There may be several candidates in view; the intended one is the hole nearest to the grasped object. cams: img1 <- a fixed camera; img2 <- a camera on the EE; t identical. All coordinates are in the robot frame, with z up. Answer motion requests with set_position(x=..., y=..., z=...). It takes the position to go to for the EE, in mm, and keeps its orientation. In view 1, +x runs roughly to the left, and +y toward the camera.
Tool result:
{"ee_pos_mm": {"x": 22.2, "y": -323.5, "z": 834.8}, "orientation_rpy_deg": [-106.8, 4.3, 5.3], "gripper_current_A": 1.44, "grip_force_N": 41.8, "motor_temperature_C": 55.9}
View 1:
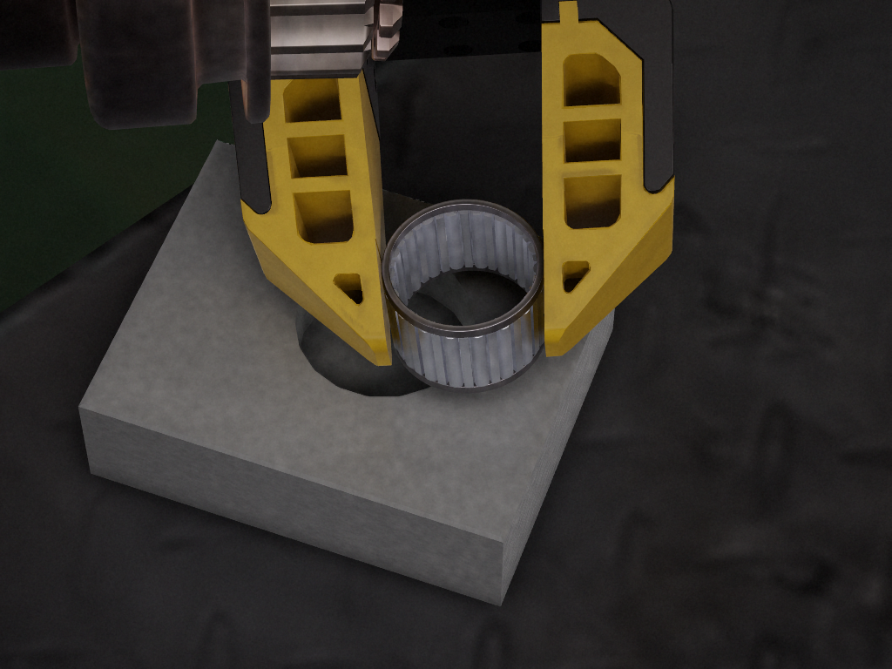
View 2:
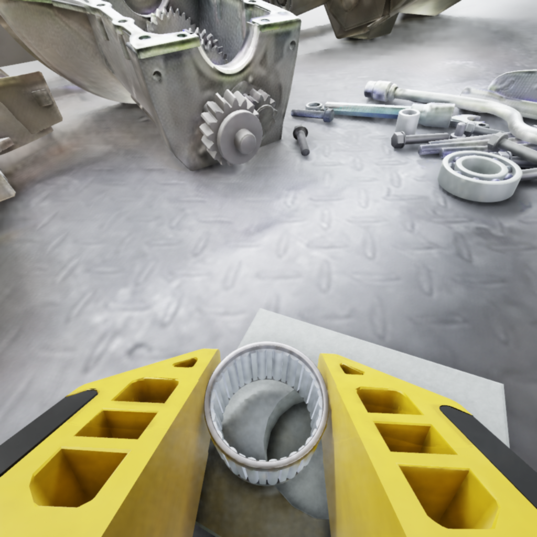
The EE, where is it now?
{"x": 22.2, "y": -323.5, "z": 834.8}

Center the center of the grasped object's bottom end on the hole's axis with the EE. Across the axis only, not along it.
set_position(x=39.7, y=-325.8, z=834.8)
